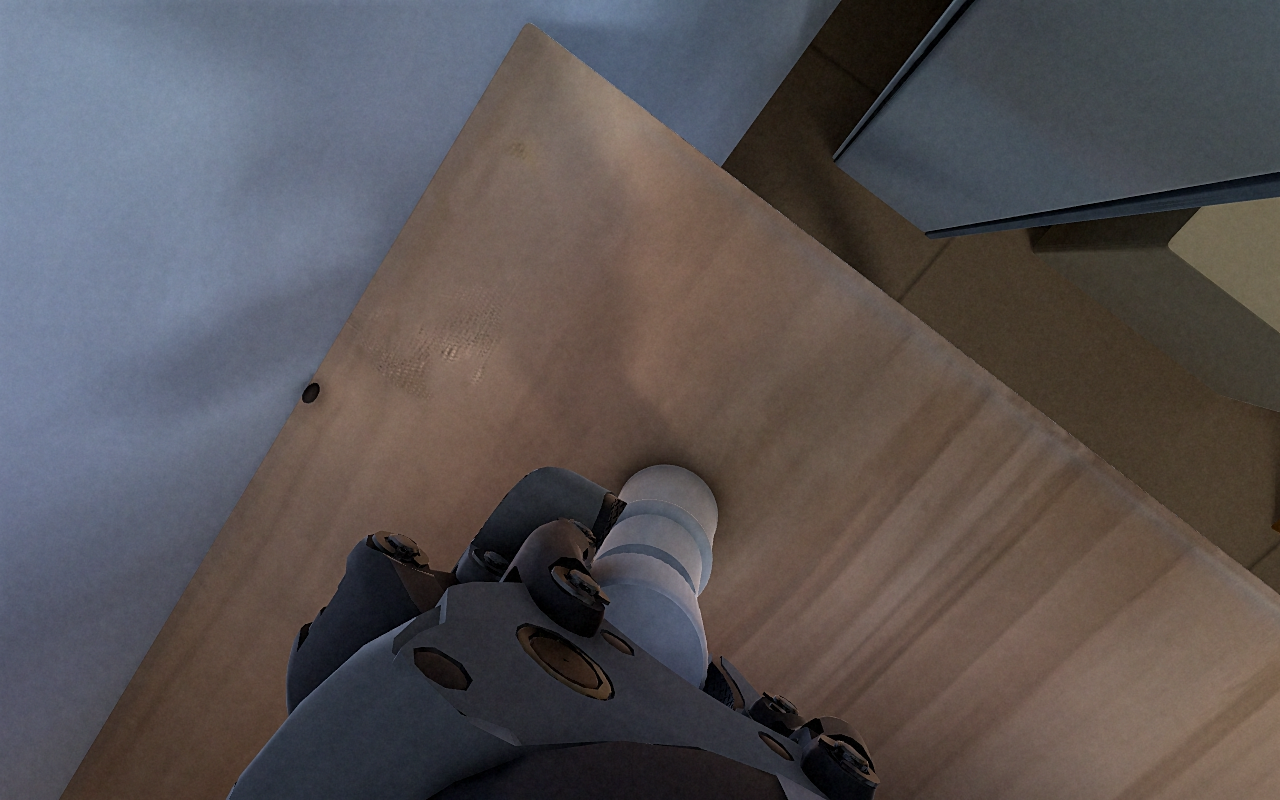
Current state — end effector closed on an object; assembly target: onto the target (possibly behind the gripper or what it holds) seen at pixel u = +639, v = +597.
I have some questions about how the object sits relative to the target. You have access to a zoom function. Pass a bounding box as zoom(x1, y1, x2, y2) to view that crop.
zoom(480, 430, 770, 720)
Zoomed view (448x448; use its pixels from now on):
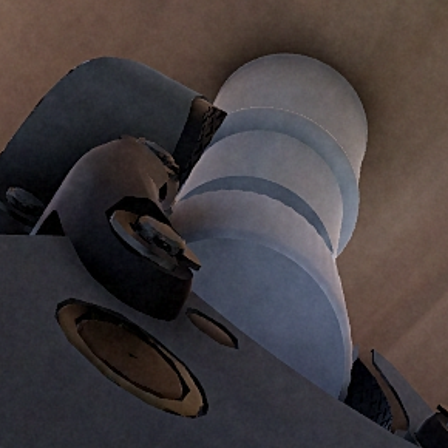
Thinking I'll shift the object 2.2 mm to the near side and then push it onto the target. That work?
Not yet. That move goes the wrong way. Tilt the object's back end 4° left and 13° to the far side, pivoting on its leading end. Shift the object 2.2 mm to the far side. Then push it straight on.
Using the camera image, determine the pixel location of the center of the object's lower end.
(230, 300)
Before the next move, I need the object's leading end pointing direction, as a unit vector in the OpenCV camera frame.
[0.02, -0.01, 1.00]
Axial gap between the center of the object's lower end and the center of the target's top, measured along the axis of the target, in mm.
18.5 mm
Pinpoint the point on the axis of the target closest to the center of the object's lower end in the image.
(227, 312)
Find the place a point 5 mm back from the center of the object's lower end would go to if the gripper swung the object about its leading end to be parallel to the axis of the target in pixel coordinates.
(225, 317)
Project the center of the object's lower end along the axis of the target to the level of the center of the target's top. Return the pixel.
(248, 247)
